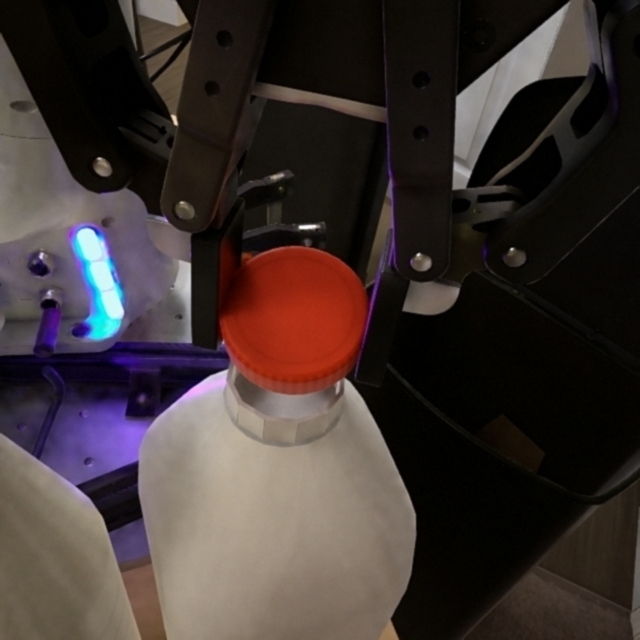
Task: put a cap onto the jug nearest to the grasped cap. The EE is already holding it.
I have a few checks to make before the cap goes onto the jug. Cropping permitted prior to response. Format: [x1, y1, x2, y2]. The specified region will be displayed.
[170, 190, 450, 470]
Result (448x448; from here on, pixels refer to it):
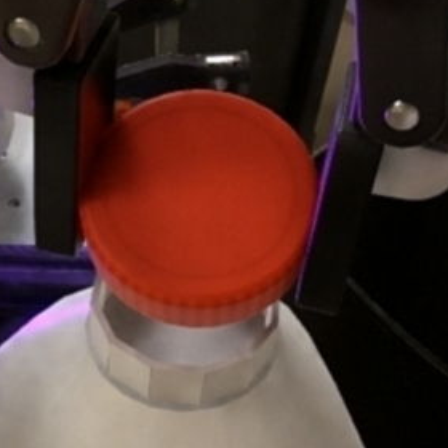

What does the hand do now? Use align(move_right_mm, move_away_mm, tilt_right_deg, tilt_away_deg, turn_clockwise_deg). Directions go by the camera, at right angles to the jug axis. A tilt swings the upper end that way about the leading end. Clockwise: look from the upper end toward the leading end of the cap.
align(-0.9, -6.8, 2, 20, 0)

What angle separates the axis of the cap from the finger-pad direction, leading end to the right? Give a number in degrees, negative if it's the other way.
0

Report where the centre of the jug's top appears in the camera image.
x=186, y=293

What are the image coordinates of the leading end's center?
x=199, y=222

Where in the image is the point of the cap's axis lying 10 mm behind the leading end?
x=200, y=197

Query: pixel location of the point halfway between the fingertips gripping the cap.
x=196, y=247

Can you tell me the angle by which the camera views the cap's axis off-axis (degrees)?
25°

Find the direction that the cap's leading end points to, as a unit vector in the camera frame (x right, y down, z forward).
[-0.05, 0.44, 0.90]

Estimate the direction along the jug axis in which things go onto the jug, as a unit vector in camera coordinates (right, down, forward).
[-0.11, 0.71, 0.70]

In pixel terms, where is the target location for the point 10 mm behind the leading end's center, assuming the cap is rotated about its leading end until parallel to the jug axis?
x=204, y=181

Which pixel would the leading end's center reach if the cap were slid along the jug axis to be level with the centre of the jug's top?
x=194, y=265

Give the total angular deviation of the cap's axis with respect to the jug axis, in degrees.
20°
